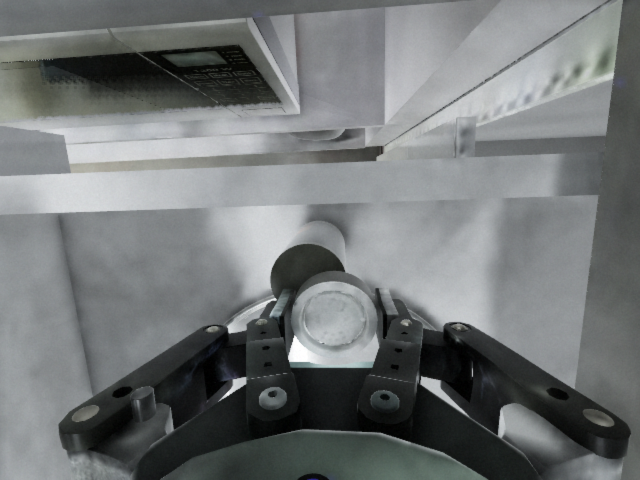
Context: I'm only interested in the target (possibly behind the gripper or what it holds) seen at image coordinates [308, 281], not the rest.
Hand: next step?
Swing the grasped cap's back end 7° nearer to the camera, pivoting on its leading end. Shift the grasped cap 15 mm to the left and 9 mm nearer to the camera. Then push it straight on.
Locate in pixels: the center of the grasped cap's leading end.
[334, 307]
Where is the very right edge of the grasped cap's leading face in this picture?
[374, 313]
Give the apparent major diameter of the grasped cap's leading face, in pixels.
81 px
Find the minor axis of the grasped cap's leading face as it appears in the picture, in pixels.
71 px
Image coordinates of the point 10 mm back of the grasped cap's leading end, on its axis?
[334, 318]
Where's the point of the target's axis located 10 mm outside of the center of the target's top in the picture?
[306, 287]
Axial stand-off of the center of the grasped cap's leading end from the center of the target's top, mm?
9 mm
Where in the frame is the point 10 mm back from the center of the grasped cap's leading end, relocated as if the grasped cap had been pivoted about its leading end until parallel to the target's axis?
[334, 316]
